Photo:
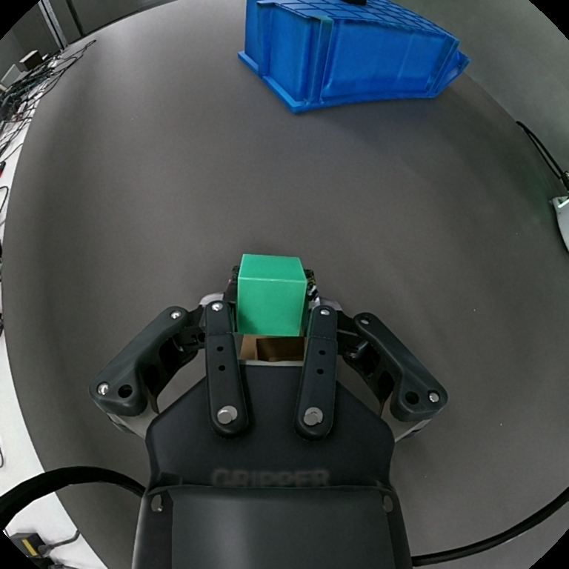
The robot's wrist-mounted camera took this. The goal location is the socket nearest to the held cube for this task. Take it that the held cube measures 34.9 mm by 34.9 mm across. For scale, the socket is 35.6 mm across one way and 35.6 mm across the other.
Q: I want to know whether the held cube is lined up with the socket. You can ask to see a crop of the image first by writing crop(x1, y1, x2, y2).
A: crop(180, 240, 350, 410)
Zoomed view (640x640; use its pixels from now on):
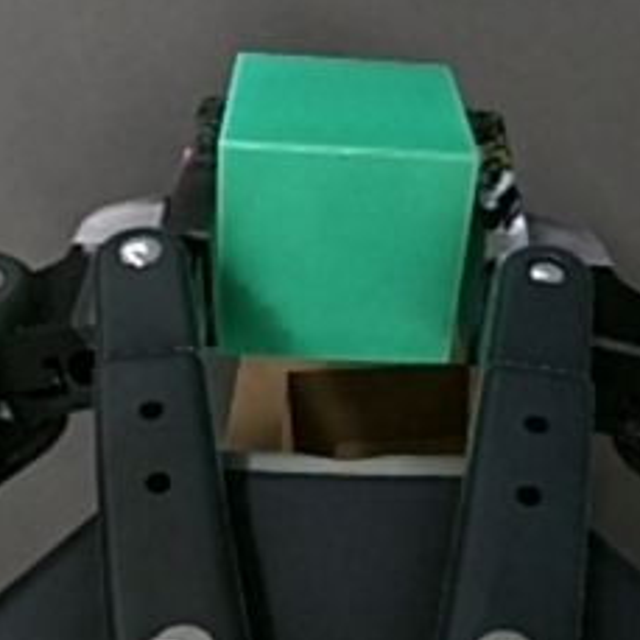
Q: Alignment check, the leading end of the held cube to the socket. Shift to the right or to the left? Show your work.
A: Leading end at (331, 296), socket at (382, 412)
Gap along the axis ≈ 25.3 mm
Pushed straight in, it lands at (338, 428)
Its miss has a component of 45.0 px to the left
Scale that way ≈ 5.66 px/mm
Offset = 45.0 / 5.66 = 8.0 mm
Answer: right
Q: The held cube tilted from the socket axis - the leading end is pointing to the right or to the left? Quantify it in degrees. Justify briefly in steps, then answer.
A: Leading end at (331, 296)
30 mm back along its center line: (344, 129)
If it were straight, that would be at (323, 117)
The difference has a component of 21.6 px to the right
At about 6.56 px/mm, that's 21.6 / 6.56 = 3.3 mm
Its rear end leans asin(3.3 / 30) = 6° that way, so its leading end points to the left
Answer: 6° left
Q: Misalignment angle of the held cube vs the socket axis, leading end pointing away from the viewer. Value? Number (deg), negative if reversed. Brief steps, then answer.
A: If it were straight, the held cube would be seen about 67° from end-on
It's seen about 56° from end-on
Its rear end leans 67 - 56 = 11° toward the viewer, so its leading end points away from the viewer
Answer: 11
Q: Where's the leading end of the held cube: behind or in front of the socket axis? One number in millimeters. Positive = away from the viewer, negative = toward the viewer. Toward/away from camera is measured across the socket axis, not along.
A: -4.8
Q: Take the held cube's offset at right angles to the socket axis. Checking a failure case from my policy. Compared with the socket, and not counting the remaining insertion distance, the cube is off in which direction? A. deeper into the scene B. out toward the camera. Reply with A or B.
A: B
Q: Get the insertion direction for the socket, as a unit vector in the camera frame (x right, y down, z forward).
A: [0.02, 0.96, 0.27]
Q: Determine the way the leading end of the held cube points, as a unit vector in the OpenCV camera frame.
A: [-0.10, 0.89, 0.44]
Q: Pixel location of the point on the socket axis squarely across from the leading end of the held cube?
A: (378, 283)
